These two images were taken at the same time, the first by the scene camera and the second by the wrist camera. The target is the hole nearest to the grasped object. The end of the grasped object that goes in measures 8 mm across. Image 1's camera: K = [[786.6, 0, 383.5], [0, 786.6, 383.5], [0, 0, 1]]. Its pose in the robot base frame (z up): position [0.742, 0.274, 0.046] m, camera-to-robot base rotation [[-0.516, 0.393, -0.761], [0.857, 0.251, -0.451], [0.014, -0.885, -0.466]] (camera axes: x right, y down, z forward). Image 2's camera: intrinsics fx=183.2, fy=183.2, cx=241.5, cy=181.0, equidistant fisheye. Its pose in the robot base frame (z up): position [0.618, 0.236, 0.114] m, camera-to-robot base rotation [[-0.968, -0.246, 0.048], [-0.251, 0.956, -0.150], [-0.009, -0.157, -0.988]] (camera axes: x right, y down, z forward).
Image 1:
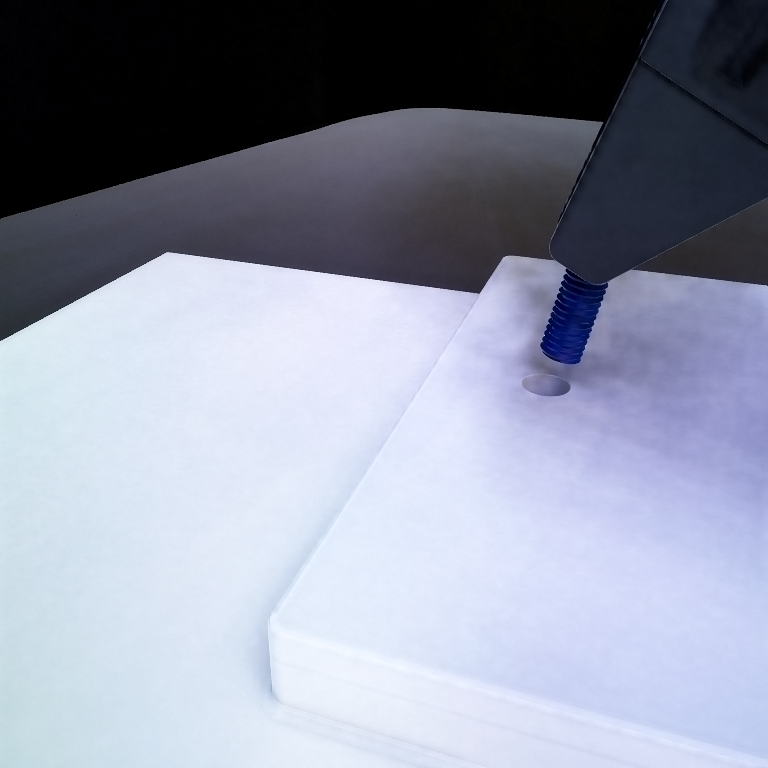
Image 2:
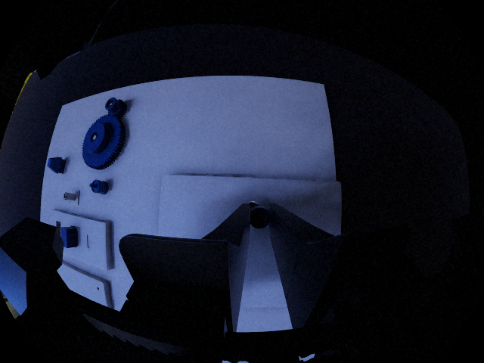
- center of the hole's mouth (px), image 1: (546, 384)
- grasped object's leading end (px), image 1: (559, 353)
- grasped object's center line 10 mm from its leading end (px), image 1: (576, 306)
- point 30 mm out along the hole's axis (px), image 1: (565, 231)
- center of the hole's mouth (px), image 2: (252, 207)
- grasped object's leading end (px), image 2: (256, 209)
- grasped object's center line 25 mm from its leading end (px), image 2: (259, 217)
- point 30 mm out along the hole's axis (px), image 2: (255, 206)
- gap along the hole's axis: 5.7 mm
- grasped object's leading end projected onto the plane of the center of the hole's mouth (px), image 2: (255, 209)
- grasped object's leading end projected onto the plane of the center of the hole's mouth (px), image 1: (556, 380)

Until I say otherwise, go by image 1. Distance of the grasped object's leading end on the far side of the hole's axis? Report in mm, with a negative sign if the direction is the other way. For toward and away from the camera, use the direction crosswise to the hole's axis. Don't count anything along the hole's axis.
2.2

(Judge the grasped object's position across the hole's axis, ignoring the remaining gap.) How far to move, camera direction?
2.2 mm toward the camera.

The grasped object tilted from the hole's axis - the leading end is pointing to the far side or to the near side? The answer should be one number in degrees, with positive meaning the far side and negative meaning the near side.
0

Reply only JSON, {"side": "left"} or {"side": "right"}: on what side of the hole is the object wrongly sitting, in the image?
{"side": "right"}

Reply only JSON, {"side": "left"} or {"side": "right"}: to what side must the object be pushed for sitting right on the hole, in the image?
{"side": "left"}

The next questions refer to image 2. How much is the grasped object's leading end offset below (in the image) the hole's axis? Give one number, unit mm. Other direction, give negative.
1.7

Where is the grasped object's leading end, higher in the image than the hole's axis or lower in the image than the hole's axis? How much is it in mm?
lower, 1.7 mm
